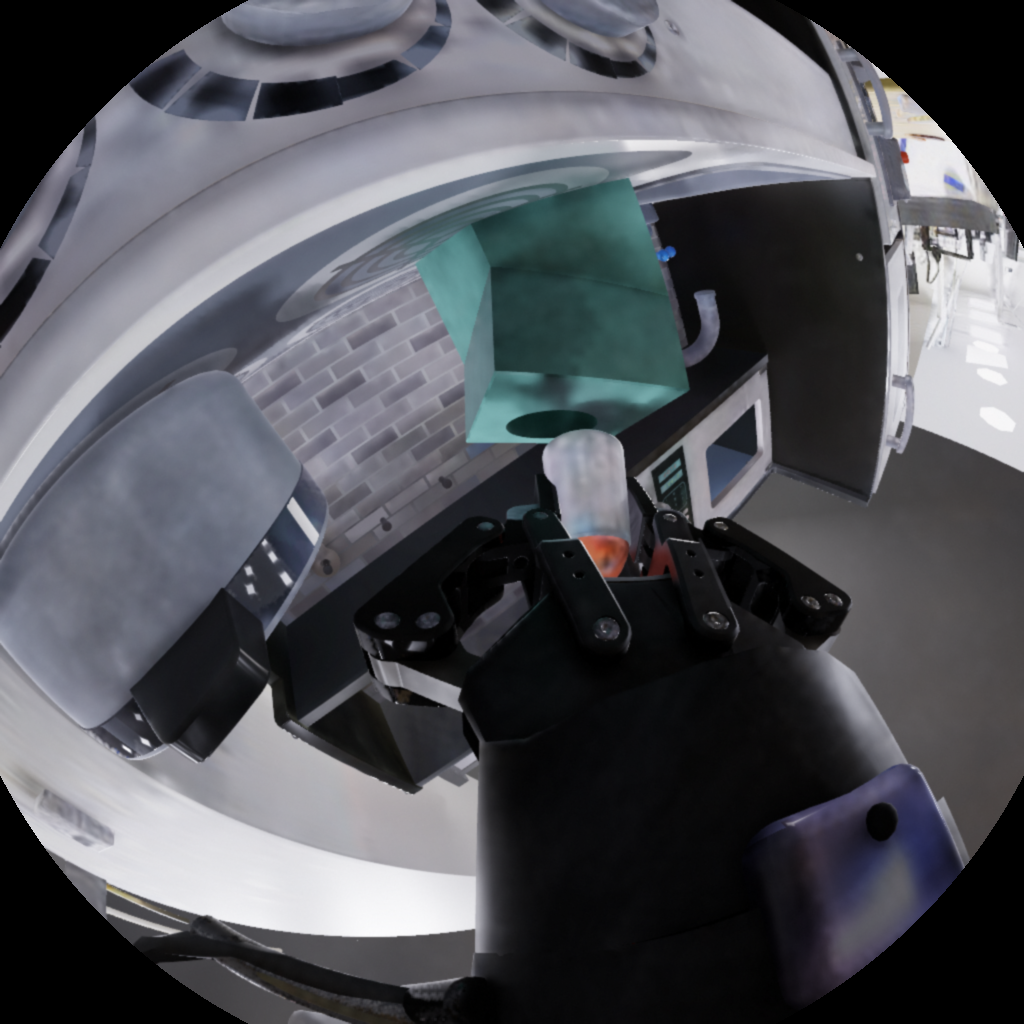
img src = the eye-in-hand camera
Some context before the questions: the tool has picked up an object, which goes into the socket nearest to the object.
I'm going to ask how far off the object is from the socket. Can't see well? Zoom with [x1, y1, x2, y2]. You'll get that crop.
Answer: [430, 390, 710, 670]
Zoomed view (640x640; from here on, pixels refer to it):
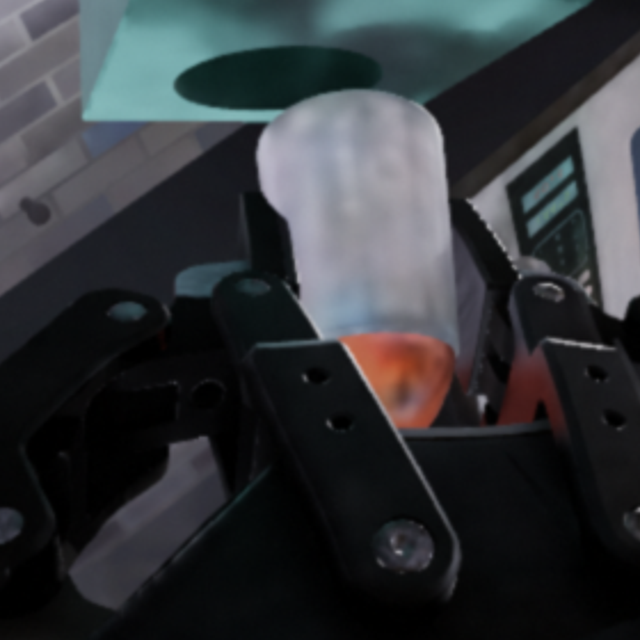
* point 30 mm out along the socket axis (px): x=290, y=241
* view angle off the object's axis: 56.7 deg
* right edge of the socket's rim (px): x=383, y=73
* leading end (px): x=348, y=139
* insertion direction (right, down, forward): [-0.05, -0.99, 0.09]
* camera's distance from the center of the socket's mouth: 16.9 cm
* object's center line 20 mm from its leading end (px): x=358, y=230

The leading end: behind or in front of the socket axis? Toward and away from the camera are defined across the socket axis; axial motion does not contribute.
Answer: behind

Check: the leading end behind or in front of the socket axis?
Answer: behind
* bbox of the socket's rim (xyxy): [174, 46, 382, 110]

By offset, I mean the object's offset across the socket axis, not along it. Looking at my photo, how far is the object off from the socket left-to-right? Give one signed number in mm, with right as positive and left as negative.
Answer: +12.4 mm

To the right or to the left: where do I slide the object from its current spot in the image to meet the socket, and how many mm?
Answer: To the left, 12.4 mm
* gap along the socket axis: 9.5 mm
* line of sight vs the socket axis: 72.6 deg
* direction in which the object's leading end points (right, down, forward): [0.00, -0.91, 0.42]
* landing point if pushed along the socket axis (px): x=344, y=92

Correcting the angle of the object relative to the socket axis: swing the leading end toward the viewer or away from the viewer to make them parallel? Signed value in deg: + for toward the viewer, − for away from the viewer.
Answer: 19.9
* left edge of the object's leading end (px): x=258, y=147
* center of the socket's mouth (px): x=278, y=81
